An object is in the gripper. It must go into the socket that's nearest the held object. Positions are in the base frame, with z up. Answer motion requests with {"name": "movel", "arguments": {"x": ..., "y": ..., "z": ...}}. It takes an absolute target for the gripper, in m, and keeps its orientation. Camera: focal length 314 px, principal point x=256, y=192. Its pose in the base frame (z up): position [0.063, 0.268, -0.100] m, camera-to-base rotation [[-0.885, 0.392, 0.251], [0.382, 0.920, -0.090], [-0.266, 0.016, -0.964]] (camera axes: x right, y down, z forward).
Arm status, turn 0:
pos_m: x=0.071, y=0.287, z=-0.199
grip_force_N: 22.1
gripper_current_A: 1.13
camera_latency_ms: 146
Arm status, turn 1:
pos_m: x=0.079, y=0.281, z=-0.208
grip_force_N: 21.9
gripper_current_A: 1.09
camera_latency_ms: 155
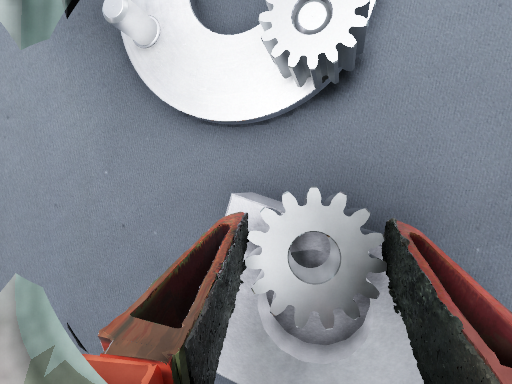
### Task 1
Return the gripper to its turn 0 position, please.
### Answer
{"name": "movel", "arguments": {"x": 0.071, "y": 0.287, "z": -0.199}}
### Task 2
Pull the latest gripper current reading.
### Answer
1.09 A
